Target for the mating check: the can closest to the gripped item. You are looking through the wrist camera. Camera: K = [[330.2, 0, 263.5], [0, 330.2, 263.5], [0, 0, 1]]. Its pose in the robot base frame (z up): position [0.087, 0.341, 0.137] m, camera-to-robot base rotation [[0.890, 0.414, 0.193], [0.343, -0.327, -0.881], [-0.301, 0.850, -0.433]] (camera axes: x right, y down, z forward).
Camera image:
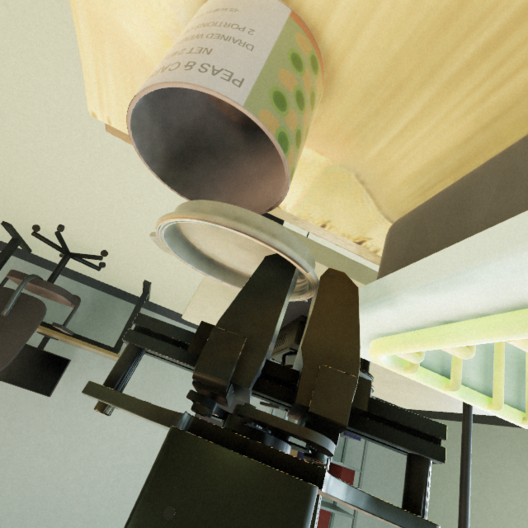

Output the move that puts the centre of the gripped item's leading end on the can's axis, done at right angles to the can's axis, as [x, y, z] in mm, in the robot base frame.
[-25.1, 11.9, 0.0]
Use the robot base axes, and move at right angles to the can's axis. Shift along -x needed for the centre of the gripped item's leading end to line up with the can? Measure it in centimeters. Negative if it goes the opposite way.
2.51
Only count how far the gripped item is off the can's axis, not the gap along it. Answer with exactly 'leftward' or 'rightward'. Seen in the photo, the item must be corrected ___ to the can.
leftward
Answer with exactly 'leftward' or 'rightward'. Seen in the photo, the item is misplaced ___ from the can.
rightward
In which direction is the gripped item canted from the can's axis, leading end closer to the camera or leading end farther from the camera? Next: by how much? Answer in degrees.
closer, 5°
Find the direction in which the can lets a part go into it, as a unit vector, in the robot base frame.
[0.00, 0.00, -1.00]
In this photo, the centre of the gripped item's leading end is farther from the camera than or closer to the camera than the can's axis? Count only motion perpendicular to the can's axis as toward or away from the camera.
farther
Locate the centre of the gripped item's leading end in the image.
(243, 245)
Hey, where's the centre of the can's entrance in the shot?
(208, 163)
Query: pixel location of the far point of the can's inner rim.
(196, 204)
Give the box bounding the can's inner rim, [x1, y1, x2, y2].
[130, 87, 284, 214]
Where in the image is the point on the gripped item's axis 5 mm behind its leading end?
(239, 256)
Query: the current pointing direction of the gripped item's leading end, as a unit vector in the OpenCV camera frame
[0.33, -0.87, 0.35]
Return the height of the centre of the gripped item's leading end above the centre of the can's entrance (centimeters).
1.84 cm
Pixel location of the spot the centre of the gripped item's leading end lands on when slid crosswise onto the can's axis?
(188, 201)
